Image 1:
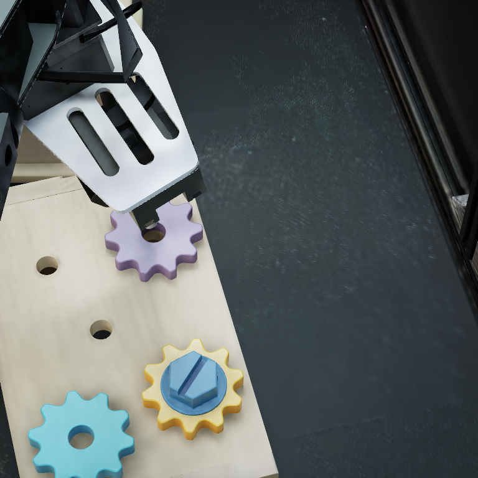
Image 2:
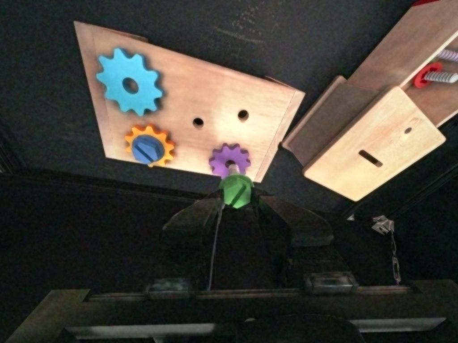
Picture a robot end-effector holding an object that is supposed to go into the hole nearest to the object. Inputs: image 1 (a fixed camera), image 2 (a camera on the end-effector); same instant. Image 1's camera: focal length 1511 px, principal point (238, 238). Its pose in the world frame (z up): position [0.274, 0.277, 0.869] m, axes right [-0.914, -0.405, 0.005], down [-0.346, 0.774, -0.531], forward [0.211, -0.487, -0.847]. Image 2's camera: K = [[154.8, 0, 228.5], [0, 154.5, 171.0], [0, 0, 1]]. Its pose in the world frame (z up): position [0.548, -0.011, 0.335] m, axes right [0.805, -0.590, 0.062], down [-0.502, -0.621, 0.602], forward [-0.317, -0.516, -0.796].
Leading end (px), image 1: (149, 219)
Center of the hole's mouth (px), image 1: (153, 232)
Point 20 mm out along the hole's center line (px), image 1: (151, 212)
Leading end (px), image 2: (233, 167)
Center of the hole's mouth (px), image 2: (230, 164)
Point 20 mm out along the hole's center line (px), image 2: (231, 174)
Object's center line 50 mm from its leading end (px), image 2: (237, 190)
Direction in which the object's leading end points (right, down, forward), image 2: [-0.04, -0.47, 0.88]
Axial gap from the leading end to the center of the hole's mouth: 0.72 cm
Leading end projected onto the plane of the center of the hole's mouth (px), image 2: (233, 164)
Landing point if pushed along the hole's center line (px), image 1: (149, 226)
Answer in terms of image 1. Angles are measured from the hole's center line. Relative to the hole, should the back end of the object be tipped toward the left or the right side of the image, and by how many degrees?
Toward the right side, 8 degrees
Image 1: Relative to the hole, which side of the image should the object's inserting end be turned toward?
Left
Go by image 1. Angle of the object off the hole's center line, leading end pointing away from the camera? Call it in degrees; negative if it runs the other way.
5
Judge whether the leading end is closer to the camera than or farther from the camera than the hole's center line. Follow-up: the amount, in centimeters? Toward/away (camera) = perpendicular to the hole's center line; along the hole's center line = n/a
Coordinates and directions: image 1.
Farther, 0.37 cm
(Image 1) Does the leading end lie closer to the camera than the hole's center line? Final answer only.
No
